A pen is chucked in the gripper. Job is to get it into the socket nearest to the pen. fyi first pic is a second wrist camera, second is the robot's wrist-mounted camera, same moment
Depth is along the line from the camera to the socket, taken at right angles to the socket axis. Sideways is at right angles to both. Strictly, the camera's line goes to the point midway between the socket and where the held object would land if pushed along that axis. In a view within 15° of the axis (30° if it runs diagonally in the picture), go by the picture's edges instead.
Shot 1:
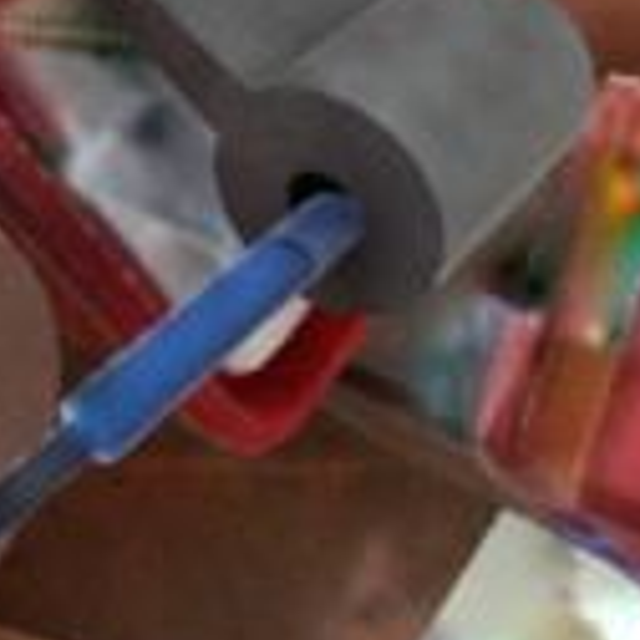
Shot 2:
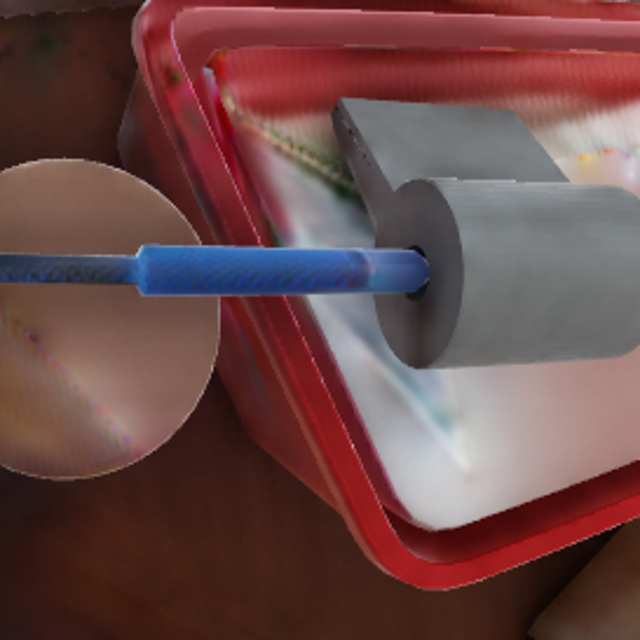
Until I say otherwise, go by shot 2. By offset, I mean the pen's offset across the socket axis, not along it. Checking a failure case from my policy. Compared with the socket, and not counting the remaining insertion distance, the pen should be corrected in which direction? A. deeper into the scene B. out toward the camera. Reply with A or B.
A
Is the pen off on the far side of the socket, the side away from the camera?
No
